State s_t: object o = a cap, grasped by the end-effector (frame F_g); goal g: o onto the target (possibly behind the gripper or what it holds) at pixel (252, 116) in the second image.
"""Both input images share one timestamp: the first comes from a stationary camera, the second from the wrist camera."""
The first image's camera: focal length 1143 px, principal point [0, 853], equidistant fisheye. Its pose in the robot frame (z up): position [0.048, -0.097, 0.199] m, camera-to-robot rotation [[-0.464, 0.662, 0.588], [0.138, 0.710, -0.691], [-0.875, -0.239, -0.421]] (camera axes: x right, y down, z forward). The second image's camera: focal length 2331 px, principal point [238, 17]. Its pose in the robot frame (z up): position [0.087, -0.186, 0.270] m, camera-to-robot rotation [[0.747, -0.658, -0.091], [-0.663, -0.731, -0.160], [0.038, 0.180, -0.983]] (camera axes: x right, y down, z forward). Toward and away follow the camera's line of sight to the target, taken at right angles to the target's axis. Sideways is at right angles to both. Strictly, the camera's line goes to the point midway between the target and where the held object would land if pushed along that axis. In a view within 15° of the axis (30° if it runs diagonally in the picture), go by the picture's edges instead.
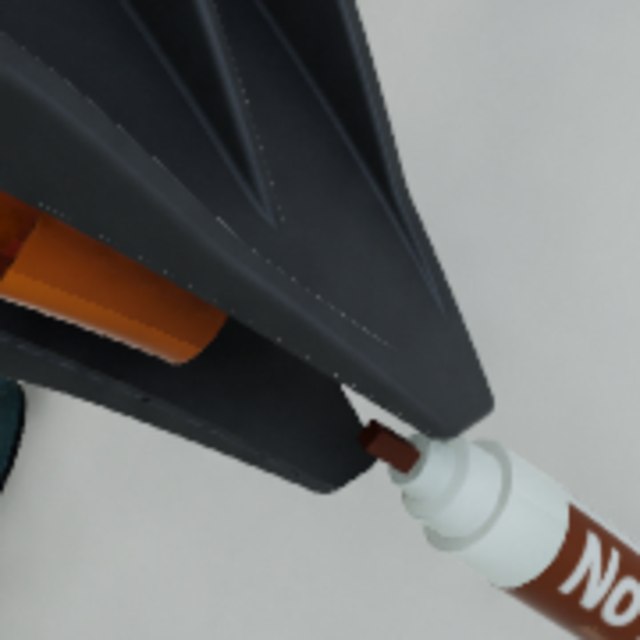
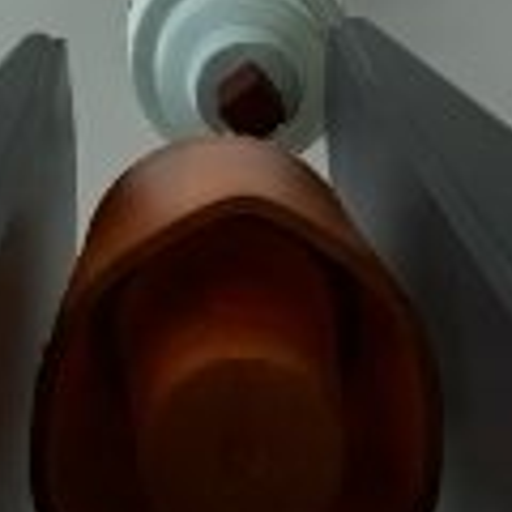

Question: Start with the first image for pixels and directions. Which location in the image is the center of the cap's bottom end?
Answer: [202, 304]
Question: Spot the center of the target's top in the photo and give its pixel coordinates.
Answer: [368, 433]
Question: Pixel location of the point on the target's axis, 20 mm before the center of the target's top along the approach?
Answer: [242, 361]
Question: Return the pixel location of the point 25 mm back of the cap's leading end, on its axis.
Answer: [5, 205]
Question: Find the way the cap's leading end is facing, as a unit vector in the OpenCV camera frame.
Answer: [0.88, 0.24, 0.42]
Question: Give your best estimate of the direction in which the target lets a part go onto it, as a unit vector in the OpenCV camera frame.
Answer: [0.87, 0.24, 0.42]
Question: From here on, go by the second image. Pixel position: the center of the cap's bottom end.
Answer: [219, 266]
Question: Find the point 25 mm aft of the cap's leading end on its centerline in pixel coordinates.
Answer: [237, 426]
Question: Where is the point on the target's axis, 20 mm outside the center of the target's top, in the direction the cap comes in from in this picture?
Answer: [268, 191]
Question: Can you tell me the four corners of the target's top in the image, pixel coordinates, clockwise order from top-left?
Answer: [214, 114], [255, 78], [291, 117], [250, 153]
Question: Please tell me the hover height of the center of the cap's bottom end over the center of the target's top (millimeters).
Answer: 28.3 mm
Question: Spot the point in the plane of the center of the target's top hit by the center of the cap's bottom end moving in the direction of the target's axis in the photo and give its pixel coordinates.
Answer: [206, 146]
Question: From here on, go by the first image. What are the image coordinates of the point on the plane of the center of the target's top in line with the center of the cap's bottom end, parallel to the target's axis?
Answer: [386, 412]
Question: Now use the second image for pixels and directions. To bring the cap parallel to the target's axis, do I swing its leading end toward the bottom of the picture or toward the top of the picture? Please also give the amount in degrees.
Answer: 0°
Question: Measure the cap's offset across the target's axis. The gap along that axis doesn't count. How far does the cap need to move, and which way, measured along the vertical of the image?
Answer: 2.1 mm toward the top
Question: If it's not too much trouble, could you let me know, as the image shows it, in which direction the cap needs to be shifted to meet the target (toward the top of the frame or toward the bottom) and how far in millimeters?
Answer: Toward the top of the frame, 2.1 mm
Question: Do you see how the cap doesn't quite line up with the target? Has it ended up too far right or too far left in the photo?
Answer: It's ended up too far left.
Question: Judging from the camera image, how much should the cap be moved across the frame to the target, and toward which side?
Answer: 3.1 mm toward the right
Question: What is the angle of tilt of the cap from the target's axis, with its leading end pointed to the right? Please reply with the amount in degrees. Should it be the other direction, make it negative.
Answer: 0
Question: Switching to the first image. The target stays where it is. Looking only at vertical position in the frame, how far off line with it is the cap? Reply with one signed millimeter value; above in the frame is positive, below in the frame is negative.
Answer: +3.6 mm
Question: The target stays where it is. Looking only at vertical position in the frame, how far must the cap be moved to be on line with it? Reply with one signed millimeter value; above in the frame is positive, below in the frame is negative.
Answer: -3.6 mm
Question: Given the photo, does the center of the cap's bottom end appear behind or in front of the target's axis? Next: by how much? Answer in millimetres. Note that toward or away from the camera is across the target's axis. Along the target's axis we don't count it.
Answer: In front, 1.1 mm
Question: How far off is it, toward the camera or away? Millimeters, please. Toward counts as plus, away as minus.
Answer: +1.1 mm
